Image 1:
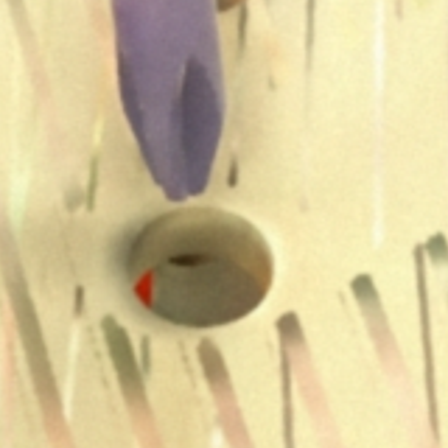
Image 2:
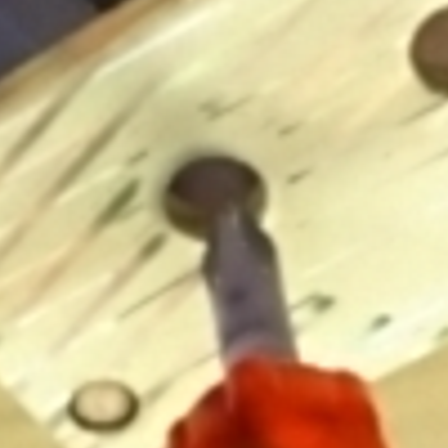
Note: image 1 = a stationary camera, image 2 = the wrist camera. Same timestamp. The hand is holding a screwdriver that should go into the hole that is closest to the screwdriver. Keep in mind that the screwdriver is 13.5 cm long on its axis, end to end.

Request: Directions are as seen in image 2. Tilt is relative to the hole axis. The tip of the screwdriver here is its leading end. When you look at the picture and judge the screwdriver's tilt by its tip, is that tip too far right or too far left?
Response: The tip is too far left.
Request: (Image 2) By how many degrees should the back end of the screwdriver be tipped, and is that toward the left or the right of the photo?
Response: 2°, toward the left.
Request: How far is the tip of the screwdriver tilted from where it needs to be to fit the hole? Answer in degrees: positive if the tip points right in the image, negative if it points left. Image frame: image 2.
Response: -2°
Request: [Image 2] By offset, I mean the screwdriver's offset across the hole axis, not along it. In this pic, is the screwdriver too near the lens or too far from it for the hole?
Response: Too near
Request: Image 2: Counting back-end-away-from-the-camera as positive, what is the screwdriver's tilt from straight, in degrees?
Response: -7 degrees
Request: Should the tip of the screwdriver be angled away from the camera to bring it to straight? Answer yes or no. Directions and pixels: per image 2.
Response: no
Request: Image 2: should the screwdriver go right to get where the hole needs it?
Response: no
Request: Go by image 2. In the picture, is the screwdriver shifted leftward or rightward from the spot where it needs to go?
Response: It's shifted rightward.
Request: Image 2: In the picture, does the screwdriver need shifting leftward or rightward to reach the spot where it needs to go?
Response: It needs shifting leftward.
